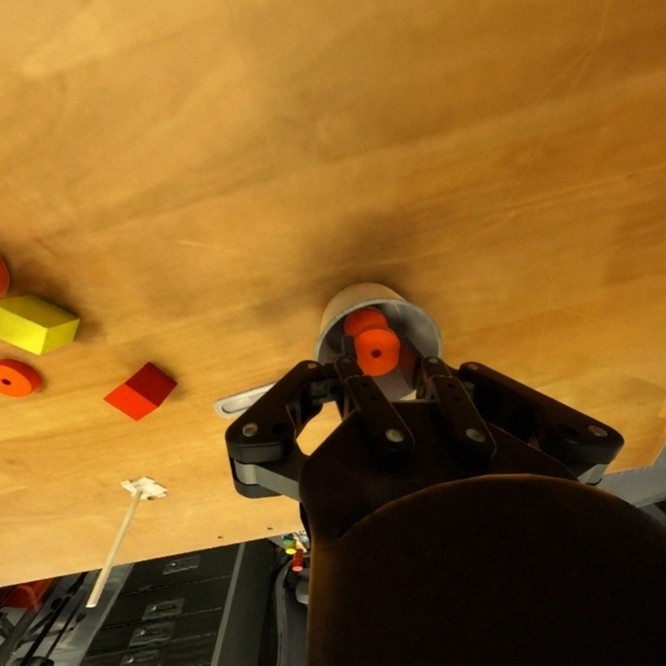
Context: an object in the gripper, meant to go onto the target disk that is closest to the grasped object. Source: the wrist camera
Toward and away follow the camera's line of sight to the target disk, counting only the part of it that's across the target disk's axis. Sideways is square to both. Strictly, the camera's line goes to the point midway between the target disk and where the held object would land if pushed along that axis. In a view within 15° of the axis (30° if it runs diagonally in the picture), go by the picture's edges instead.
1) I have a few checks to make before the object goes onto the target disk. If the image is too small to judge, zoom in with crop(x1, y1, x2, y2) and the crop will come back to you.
crop(320, 290, 420, 390)
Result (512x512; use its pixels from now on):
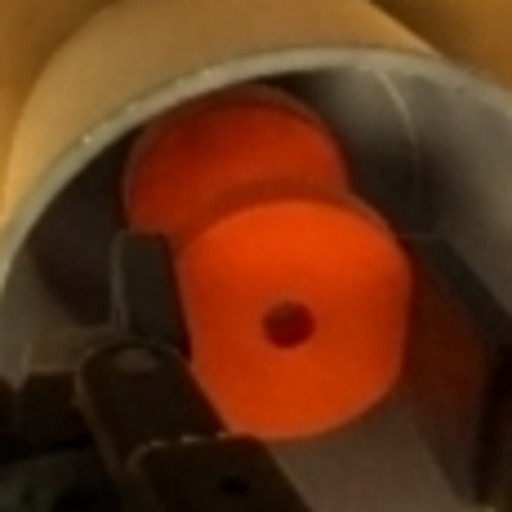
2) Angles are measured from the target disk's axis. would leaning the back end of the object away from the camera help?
yes
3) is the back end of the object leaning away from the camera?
no
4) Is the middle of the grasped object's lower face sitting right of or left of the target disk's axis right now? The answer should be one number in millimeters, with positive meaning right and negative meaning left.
-0.1
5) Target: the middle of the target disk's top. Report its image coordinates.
(239, 206)
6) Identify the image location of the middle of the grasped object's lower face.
(274, 293)
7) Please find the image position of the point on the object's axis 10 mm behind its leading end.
(287, 325)
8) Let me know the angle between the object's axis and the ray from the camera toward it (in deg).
27.5 degrees
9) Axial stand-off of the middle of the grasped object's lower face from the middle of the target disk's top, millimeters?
28.7 mm
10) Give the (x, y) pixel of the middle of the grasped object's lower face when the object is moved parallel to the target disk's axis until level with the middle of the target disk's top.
(238, 205)
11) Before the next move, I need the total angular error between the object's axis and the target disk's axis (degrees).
5.6 degrees
